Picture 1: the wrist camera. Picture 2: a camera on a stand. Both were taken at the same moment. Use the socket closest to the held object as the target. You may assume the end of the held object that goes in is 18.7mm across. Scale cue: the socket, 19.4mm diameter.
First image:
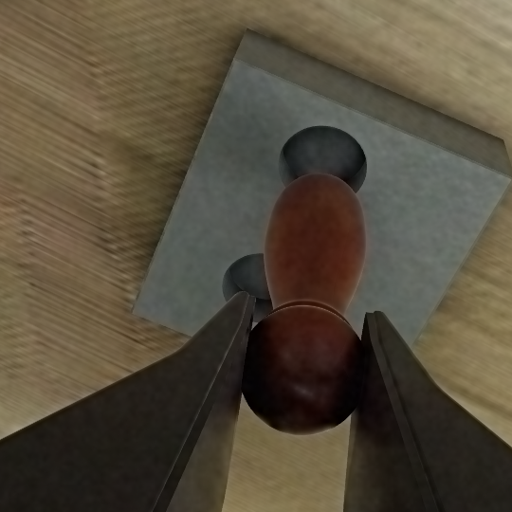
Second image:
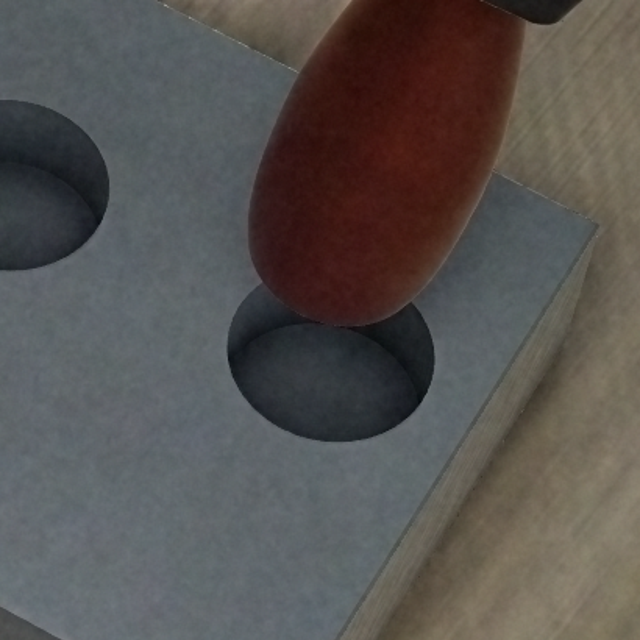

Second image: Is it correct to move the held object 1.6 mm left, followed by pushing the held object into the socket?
Not yet. That move goes the wrong way. Swing the held object's back end 7° left, pivoting on its leading end. Move the held object 1.6 mm right. Then slide it straight in.

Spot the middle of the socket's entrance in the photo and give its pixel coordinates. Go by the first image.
[322, 166]

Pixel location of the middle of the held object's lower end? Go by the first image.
[318, 210]

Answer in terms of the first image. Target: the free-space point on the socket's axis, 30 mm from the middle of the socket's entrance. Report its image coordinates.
[313, 233]

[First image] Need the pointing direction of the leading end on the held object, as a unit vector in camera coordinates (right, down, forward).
[0.05, -0.34, 0.94]

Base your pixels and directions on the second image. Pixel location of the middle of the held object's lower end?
[335, 249]

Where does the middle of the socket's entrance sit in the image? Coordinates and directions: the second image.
[330, 352]

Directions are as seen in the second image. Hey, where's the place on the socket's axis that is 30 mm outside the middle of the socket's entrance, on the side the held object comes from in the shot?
[370, 172]

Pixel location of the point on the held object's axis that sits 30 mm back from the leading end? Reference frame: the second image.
[420, 69]

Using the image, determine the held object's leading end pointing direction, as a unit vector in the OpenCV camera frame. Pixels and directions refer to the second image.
[-0.18, 0.46, 0.87]

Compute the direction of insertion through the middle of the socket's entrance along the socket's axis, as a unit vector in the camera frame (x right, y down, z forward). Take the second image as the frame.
[-0.06, 0.50, 0.87]

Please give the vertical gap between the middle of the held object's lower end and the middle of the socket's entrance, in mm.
17.5 mm

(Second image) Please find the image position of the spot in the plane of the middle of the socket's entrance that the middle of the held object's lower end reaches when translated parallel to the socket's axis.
[313, 352]

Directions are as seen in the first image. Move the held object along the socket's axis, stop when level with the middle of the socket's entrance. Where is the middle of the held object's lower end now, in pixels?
[323, 173]

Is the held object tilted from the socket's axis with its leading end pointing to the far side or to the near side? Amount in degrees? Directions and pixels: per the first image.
Far side, 7°

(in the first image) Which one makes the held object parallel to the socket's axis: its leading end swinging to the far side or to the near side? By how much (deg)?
Near side, 7°

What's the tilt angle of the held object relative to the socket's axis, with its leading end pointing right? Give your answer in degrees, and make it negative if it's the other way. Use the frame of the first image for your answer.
0
